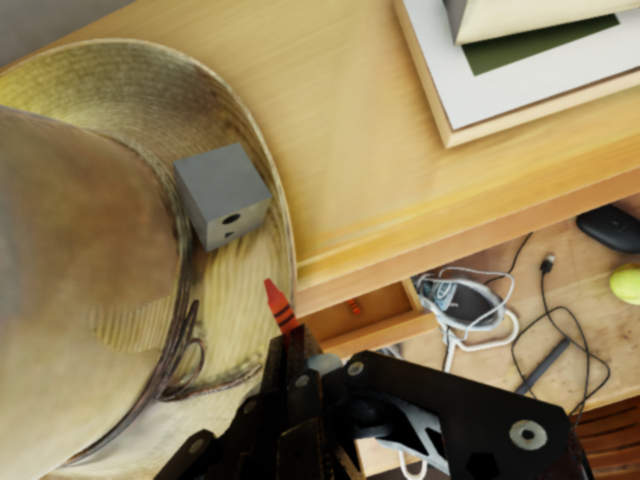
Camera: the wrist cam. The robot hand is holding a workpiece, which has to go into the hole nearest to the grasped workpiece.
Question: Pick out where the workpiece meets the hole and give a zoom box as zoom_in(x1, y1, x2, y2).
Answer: zoom_in(180, 200, 330, 350)
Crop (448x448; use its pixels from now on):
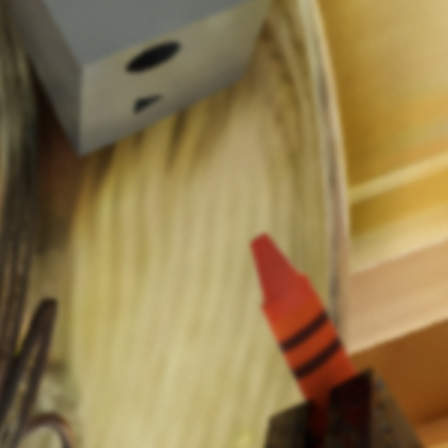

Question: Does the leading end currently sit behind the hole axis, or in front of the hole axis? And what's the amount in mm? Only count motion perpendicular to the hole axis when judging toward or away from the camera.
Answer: 0.7 mm in front

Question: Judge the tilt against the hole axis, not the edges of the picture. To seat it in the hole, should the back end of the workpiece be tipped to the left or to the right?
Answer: right

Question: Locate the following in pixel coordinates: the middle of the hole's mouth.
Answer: (153, 57)

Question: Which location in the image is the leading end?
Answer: (257, 235)

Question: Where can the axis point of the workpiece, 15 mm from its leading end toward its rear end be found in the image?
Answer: (299, 320)

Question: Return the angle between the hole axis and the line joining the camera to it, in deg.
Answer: 68.9

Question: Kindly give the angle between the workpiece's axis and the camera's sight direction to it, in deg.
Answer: 85.4

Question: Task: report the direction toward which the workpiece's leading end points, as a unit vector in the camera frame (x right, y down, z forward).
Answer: [-0.46, -0.88, 0.11]

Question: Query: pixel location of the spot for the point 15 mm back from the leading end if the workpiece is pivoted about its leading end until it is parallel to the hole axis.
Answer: (305, 317)

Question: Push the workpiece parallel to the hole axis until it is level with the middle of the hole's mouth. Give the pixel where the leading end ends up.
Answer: (152, 56)

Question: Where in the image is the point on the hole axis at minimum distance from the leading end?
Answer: (257, 235)
